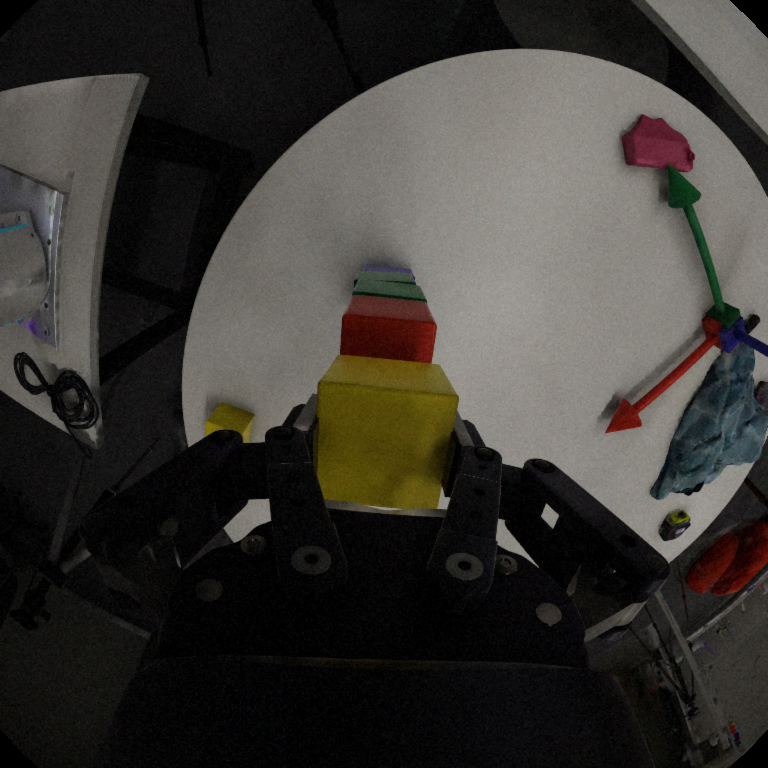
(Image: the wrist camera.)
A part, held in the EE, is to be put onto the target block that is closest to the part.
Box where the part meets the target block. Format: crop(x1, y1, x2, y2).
crop(240, 230, 520, 510)
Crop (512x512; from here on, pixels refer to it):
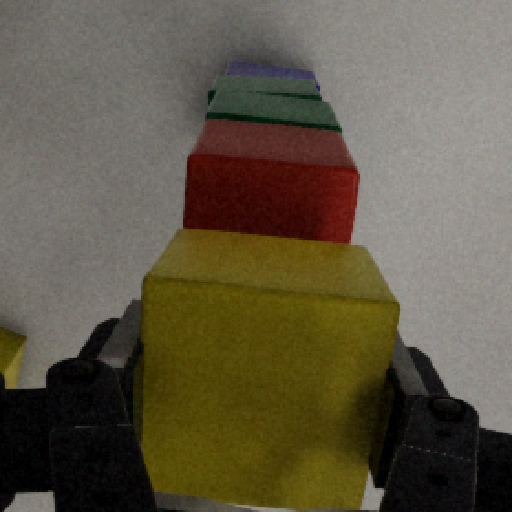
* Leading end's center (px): [262, 325]
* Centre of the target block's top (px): [265, 241]
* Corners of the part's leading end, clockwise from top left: [175, 225], [368, 245], [341, 415], [165, 398]
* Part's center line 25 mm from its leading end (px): [262, 362]
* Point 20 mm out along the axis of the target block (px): [265, 270]
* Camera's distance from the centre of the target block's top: 19.2 cm
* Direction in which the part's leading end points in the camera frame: [0.00, -0.28, 0.96]
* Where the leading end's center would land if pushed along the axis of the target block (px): [263, 282]
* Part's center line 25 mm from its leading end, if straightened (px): [261, 379]
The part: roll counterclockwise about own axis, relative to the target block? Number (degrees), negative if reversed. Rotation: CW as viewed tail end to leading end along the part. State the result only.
0
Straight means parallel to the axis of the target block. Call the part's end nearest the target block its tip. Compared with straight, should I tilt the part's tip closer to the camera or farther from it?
Closer to the camera.
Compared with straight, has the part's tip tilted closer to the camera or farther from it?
Farther from the camera.
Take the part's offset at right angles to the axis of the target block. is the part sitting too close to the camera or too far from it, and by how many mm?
too far from the camera, 13.6 mm
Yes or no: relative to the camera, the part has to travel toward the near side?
Yes
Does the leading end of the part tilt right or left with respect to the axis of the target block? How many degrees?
0°
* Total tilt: 10°
